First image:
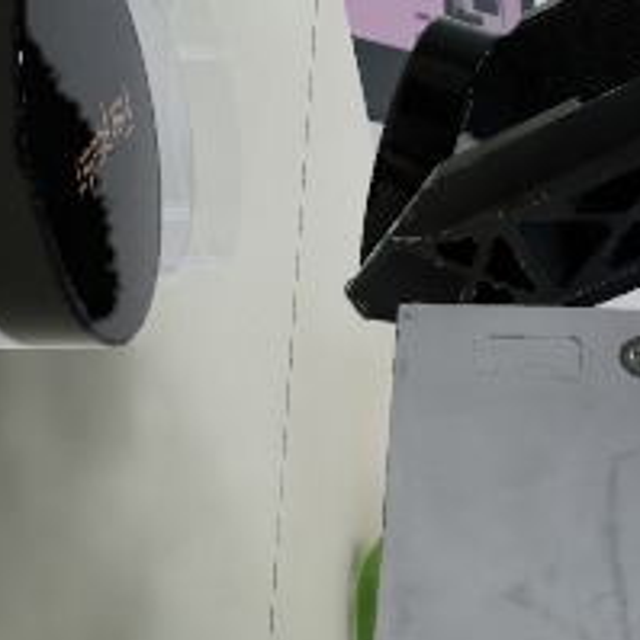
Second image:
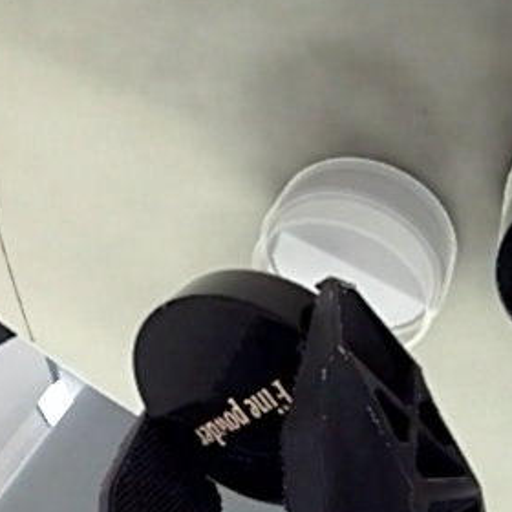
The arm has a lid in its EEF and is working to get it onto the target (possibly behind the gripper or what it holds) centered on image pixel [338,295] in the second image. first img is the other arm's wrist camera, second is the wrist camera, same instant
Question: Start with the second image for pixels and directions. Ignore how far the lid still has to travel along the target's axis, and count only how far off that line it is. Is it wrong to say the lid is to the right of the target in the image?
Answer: Yes
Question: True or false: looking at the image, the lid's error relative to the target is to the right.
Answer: False
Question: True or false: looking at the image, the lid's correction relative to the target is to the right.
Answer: True
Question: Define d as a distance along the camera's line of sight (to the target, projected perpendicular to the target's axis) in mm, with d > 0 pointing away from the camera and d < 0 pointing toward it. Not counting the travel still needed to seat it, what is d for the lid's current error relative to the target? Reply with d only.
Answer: -4.8
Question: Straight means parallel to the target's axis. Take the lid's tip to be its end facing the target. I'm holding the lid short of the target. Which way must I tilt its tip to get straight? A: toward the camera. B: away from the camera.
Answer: A
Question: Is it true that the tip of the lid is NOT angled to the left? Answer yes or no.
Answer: yes
